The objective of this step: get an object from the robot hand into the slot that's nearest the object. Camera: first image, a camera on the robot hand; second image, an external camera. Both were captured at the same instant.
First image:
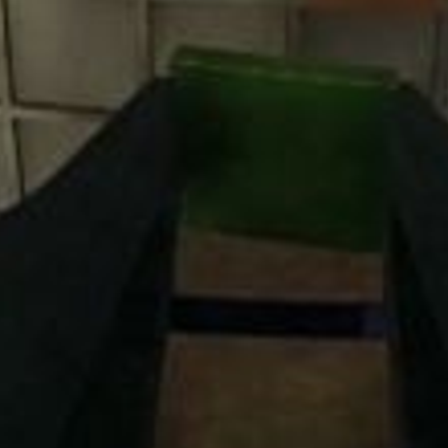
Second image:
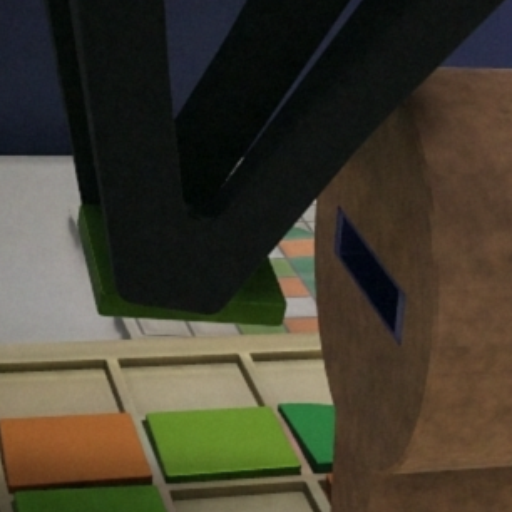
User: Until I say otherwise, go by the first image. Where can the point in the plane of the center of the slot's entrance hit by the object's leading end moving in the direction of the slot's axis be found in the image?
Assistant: [278, 316]
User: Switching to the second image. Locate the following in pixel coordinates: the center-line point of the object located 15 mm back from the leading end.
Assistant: [166, 261]
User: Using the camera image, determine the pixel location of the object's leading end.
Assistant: [267, 269]
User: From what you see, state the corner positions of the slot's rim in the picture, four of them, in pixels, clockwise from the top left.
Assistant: [343, 215], [399, 291], [394, 333], [339, 255]
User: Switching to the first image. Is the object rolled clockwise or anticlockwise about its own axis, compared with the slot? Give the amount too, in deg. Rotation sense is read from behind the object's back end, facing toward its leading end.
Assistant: 7.5° clockwise
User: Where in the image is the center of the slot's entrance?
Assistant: [257, 317]
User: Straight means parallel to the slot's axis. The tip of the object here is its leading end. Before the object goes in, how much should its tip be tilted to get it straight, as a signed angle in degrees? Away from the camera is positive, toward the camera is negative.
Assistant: -6.2°
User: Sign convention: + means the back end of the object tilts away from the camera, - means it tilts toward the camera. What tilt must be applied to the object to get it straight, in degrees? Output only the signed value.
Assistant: +6.2
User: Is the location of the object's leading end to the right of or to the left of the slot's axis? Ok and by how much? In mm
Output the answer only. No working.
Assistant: 2.9 mm right
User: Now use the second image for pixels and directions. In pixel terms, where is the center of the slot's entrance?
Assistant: [367, 272]
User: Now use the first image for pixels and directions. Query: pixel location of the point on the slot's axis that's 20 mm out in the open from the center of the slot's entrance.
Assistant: [258, 200]
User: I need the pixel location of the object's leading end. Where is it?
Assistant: [280, 233]
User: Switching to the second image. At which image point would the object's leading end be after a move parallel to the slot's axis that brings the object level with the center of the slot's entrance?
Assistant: [362, 267]
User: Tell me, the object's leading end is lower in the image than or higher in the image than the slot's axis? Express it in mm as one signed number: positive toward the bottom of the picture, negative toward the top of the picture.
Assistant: -0.8
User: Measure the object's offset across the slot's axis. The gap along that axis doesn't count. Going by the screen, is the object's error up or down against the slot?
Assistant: The error is up on the screen.
